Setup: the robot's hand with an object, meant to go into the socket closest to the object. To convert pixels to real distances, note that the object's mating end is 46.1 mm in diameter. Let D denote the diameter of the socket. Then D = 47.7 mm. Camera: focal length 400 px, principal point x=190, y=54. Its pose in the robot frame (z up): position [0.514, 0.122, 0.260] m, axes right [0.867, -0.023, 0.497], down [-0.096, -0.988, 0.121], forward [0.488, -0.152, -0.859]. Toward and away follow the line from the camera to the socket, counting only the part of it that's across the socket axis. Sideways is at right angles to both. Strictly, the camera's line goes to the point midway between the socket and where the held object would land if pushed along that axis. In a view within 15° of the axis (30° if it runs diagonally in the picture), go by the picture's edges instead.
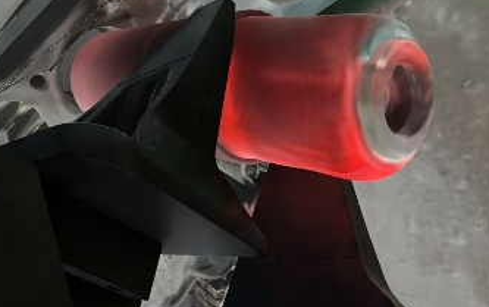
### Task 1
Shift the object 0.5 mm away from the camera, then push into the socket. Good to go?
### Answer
Not yet. That move goes the wrong way. Swing the object's rear end 10° down in the image and 2° toward the camera, pivoting on its leading end. Move the object 0.5 mm toward the camera. Then push it straight in.
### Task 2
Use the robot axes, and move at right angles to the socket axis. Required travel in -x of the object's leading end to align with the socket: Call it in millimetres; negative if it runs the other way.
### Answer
0.5
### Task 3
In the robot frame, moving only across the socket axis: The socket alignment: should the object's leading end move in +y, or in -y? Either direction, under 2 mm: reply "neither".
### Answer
neither
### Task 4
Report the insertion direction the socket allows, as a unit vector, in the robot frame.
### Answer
[0.00, 0.00, -1.00]
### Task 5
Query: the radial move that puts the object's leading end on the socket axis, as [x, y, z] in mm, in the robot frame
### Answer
[-0.5, 0.3, 0.0]
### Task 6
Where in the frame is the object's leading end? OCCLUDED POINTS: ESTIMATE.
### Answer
x=116, y=77
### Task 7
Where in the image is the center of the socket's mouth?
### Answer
x=109, y=73
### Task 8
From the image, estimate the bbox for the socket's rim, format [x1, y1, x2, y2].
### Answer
[62, 27, 150, 118]
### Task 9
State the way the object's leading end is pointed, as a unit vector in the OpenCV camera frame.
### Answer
[-0.59, 0.02, 0.80]
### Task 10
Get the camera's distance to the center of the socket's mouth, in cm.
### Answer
21.1 cm
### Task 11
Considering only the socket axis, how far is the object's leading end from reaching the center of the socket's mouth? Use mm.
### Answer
9.3 mm
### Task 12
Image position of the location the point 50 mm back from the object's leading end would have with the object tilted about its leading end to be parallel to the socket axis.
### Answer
x=159, y=99
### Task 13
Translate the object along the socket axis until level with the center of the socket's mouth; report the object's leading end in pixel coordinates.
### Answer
x=110, y=74
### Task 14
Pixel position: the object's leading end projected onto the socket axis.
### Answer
x=115, y=76
